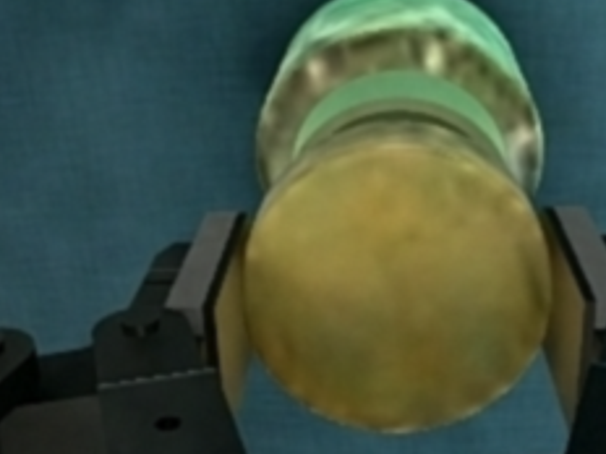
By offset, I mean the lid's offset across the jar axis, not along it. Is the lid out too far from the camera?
No

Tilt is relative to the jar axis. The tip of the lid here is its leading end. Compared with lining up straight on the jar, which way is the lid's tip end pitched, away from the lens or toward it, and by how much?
Away from the lens, 10°

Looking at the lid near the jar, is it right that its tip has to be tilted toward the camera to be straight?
Yes
